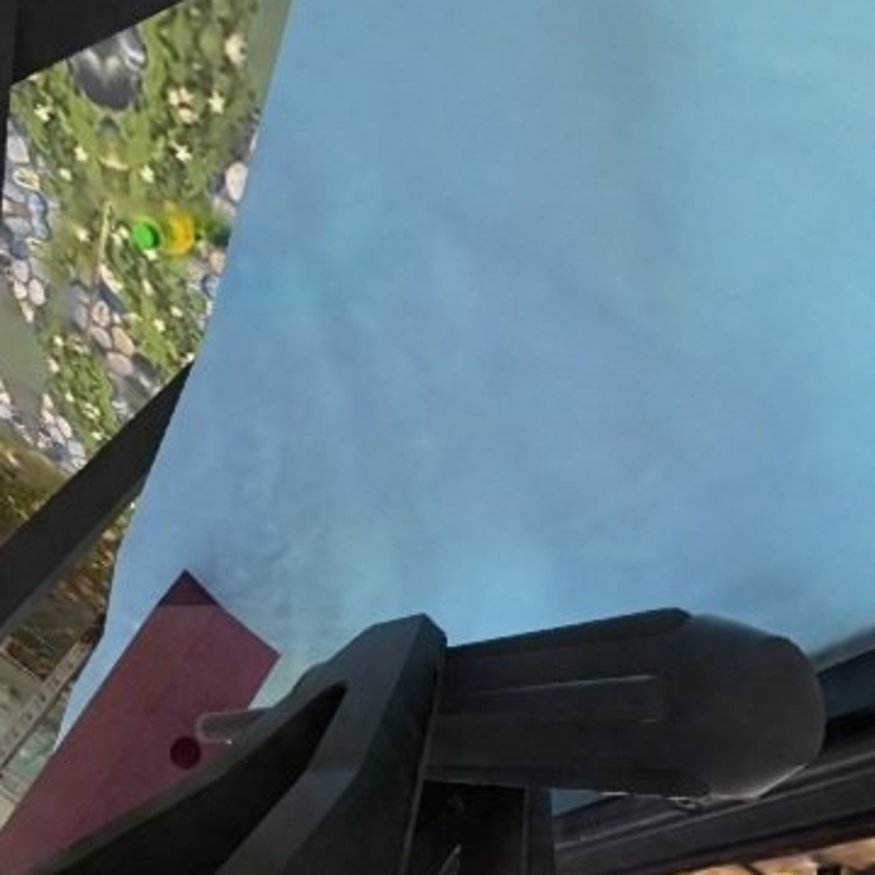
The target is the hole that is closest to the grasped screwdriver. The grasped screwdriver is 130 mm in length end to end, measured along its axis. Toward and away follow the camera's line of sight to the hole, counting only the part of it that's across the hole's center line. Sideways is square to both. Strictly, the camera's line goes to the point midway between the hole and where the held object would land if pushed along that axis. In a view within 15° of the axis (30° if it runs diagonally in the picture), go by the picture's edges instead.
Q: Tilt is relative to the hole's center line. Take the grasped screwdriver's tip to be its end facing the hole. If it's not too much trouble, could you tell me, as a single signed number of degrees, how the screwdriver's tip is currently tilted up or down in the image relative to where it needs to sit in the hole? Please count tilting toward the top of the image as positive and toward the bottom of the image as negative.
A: -8°

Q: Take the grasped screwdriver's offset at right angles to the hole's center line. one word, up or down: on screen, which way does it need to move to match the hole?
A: down

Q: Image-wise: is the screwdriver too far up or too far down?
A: Too far up

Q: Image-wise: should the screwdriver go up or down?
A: Down

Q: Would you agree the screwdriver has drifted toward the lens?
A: Yes

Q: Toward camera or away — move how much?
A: 6.6 mm away from the camera.
